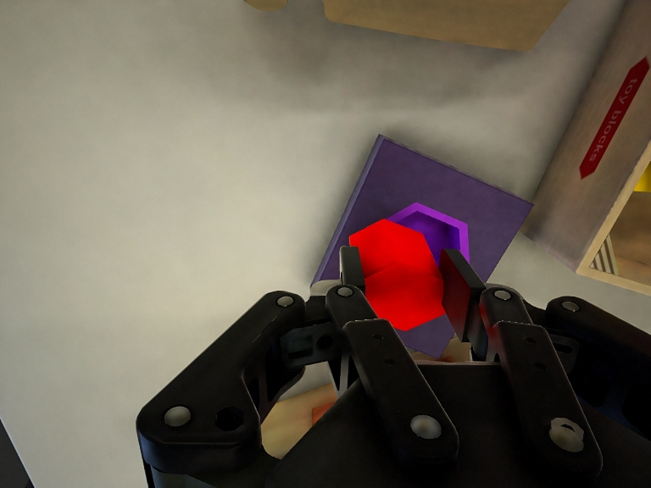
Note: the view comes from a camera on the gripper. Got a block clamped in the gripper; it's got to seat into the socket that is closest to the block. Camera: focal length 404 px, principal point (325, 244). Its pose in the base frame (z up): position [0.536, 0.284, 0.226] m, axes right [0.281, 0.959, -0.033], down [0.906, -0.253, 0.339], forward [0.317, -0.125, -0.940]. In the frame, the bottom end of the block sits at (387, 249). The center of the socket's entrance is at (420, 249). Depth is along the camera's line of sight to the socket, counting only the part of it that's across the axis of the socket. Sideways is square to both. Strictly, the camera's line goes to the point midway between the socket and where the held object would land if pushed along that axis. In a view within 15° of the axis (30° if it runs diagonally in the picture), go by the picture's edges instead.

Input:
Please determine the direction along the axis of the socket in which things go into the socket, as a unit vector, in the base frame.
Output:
[0.00, 0.00, -1.00]
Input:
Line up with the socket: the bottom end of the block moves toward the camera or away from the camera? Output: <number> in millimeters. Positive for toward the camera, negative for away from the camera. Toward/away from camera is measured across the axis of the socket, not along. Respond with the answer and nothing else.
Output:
-10.7
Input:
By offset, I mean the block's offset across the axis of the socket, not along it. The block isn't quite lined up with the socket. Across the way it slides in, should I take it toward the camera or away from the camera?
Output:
away
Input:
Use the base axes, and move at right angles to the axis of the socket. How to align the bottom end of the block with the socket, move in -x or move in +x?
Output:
+x
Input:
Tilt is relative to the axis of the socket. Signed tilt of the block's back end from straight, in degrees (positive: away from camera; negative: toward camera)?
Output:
+10°
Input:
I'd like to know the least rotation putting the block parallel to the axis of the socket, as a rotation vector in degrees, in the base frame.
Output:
[-1, -10, 0]
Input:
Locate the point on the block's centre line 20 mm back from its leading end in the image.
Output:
(394, 272)
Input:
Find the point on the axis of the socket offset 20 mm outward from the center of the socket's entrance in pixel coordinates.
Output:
(428, 264)
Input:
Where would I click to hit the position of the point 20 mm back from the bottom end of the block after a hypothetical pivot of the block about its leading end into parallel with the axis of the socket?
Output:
(392, 265)
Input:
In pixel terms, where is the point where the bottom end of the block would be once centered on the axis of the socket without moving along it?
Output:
(424, 256)
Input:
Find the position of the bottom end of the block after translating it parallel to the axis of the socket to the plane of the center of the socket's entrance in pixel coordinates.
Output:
(385, 242)
